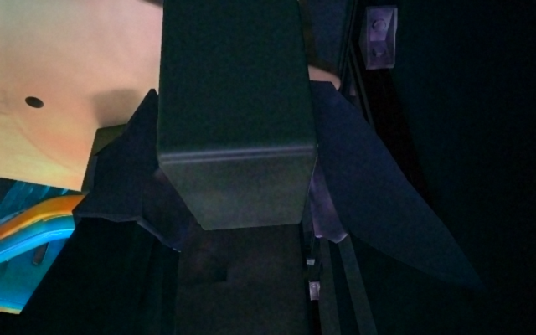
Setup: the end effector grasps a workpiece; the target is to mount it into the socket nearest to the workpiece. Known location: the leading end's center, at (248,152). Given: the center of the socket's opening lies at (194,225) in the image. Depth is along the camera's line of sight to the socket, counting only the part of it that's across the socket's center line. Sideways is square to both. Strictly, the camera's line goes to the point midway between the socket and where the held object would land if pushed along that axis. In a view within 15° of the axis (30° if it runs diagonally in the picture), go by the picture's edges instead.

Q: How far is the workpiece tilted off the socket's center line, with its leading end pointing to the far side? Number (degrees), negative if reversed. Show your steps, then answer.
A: Leading end at (248,152)
30 mm back along its center line: (236,72)
If it were straight, that would be at (211,53)
The difference has a component of 25.6 px to the near side
At about 4.02 px/mm, that's 25.6 / 4.02 = 6.4 mm
Its tail end leans asin(6.4 / 30) = 12° that way, so its leading end points to the far side
Final answer: 12
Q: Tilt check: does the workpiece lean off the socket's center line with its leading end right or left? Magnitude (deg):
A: 3° left
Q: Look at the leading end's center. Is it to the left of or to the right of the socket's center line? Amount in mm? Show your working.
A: Leading end at (248,152), socket at (194,225)
Gap along the axis ≈ 36.7 mm
Pushed straight in, it lands at (272,217)
Its miss has a component of 71.3 px right
Scale that way ≈ 3.11 px/mm
Offset = 71.3 / 3.11 = 22.9 mm
Final answer: 22.9 mm right
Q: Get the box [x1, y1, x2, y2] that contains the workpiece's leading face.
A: [204, 85, 300, 232]
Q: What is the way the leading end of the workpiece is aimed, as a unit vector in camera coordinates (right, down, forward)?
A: [0.01, 0.41, 0.91]
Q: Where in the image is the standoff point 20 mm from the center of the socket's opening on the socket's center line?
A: (171,196)
